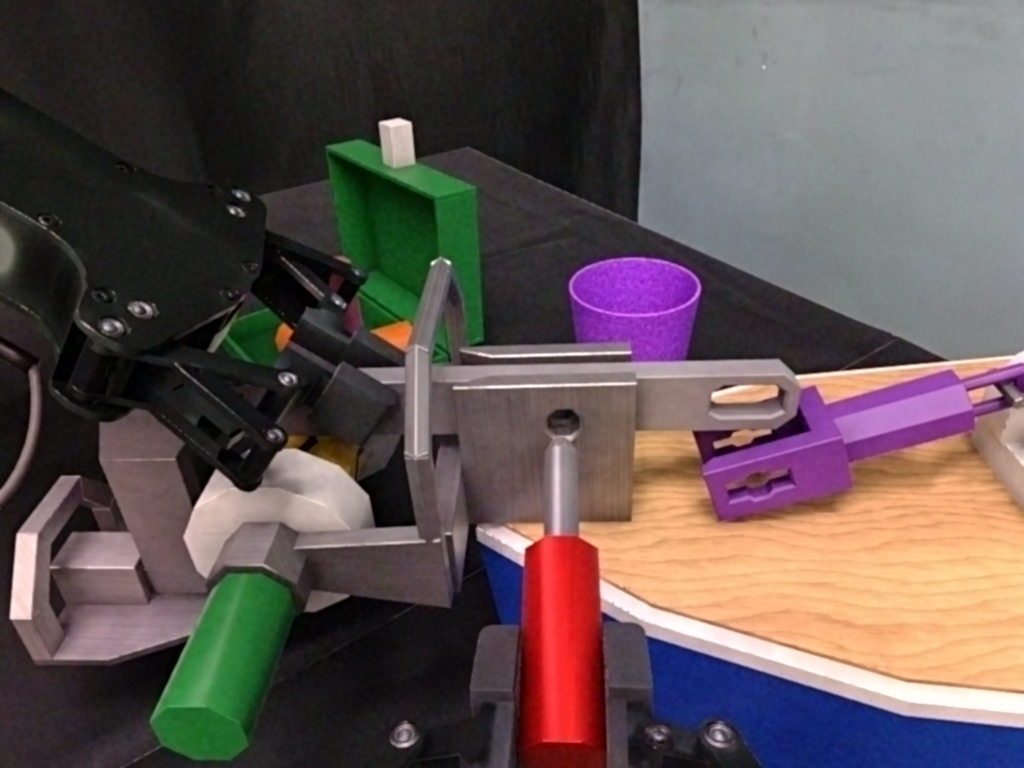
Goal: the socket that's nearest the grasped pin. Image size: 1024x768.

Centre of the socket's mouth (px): (563, 424)
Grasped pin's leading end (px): (560, 441)
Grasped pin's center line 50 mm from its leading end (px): (562, 625)
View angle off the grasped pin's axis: 49 deg
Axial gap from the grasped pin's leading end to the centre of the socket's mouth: 19 mm
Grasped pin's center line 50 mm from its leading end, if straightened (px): (563, 599)
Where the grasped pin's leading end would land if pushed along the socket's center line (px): (560, 397)
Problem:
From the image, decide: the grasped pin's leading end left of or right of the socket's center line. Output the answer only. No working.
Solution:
Left
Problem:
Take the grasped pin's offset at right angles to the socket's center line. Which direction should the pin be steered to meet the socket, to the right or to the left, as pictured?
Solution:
It should be steered to the right.
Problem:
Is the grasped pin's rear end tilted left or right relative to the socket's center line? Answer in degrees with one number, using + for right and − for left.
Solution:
0
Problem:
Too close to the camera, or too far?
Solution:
Too close.
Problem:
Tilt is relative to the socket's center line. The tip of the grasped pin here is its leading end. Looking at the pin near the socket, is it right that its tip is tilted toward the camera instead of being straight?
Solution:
Yes
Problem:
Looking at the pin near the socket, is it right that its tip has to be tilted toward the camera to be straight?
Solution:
No
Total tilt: 10 deg
